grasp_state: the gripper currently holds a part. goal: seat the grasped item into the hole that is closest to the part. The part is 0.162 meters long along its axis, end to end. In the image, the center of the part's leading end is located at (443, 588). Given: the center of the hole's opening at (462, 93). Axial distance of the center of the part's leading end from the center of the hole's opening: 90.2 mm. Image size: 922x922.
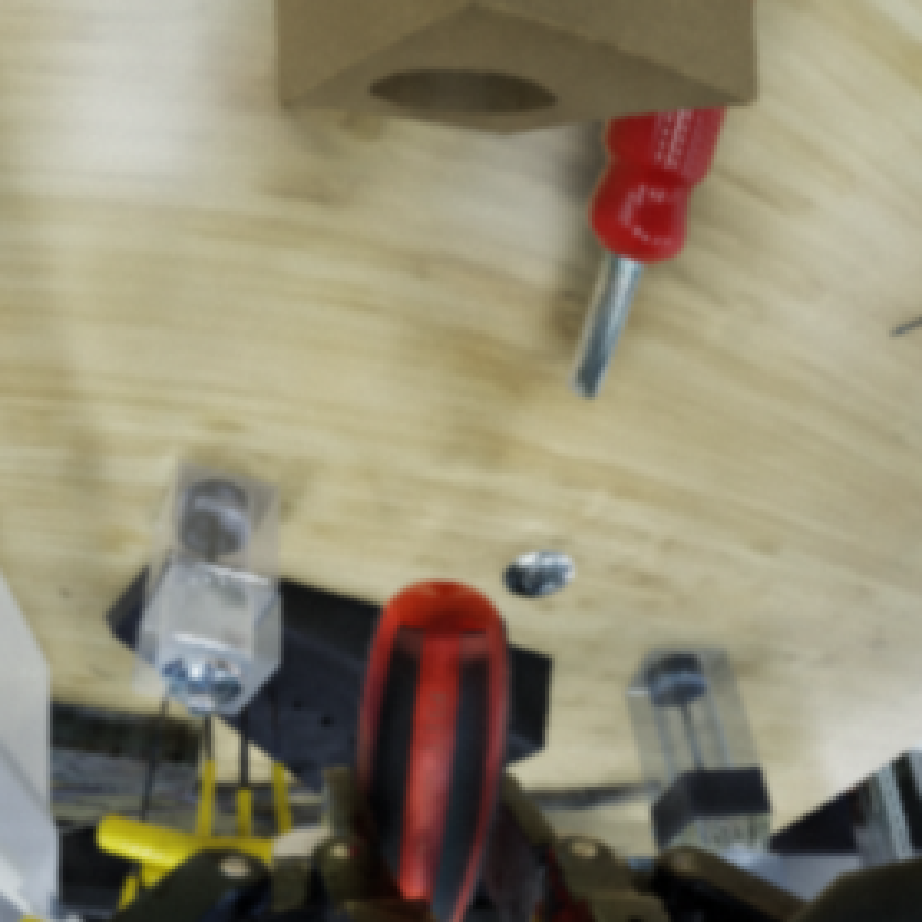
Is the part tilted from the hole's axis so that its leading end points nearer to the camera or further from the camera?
Further
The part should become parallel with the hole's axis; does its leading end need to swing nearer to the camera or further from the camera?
Nearer
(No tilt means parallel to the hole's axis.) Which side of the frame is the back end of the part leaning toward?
Right
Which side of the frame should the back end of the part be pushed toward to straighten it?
Left
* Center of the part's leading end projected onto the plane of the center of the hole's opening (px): (462, 86)
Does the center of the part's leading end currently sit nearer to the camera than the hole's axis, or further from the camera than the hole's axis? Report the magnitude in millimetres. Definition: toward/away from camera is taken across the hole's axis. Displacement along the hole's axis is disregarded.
Unclear from this view: probably between 11.0 mm nearer and 1.0 mm nearer. A closer look or another angle would help.
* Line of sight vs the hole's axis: 75°
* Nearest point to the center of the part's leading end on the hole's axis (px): (445, 578)
